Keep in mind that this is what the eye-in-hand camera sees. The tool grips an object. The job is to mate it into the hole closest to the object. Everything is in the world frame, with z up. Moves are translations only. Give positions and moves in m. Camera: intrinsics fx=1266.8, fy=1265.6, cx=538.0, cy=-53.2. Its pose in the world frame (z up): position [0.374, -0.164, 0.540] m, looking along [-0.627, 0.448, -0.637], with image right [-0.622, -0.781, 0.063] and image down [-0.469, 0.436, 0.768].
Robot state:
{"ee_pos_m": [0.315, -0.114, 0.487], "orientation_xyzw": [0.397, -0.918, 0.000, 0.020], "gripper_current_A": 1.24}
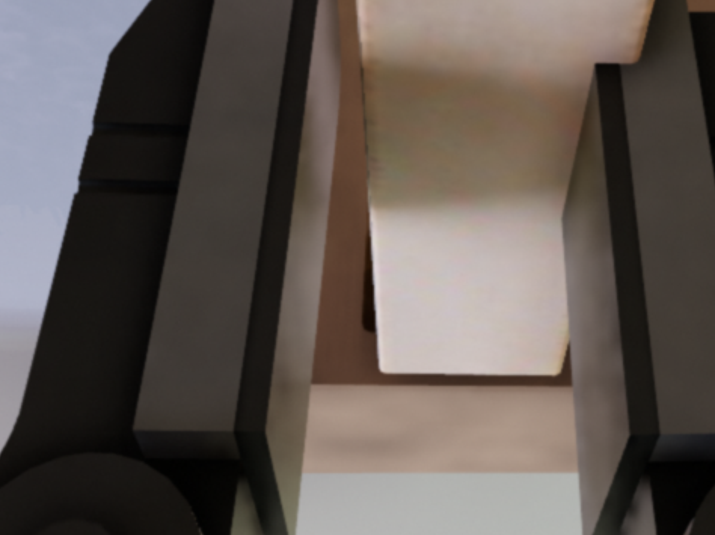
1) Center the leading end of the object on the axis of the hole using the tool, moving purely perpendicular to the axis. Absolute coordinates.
[0.314, -0.115, 0.479]
